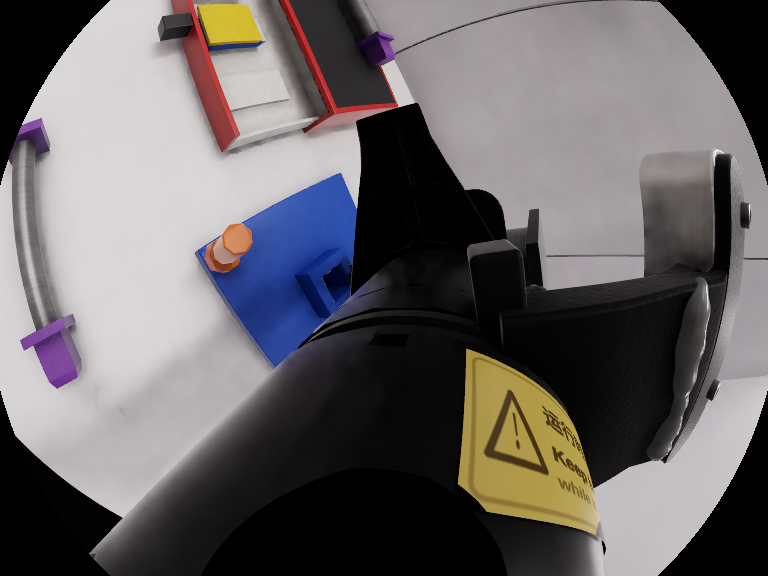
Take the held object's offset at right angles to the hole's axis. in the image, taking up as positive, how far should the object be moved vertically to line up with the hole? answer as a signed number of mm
-2.1 mm

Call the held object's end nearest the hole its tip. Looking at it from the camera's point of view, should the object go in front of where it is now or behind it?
front

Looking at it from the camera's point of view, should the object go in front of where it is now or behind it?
front

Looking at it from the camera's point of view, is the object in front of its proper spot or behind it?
behind

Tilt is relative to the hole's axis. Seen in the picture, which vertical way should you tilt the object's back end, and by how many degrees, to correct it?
Down, 2°
